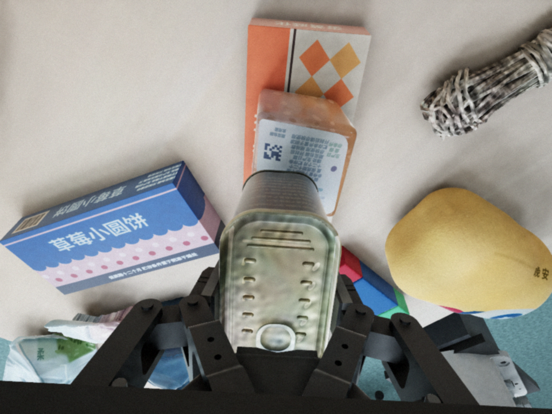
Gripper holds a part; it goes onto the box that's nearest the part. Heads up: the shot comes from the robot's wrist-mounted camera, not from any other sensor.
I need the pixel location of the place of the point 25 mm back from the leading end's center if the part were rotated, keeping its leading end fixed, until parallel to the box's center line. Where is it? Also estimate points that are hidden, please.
(276, 261)

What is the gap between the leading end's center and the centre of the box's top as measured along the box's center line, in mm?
85.0 mm

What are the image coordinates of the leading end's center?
(277, 235)

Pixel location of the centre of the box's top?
(292, 171)

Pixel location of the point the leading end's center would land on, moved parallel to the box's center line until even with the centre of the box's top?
(280, 171)

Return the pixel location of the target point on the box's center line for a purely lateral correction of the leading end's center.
(293, 235)

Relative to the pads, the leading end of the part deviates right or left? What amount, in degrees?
Right, 0.3 degrees

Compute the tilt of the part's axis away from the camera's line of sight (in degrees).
25.6 degrees

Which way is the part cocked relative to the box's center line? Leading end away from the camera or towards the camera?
Away

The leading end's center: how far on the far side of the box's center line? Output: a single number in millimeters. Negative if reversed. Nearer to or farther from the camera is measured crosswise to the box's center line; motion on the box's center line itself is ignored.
0.2

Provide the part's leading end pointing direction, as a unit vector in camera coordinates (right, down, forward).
[0.01, -0.36, 0.93]
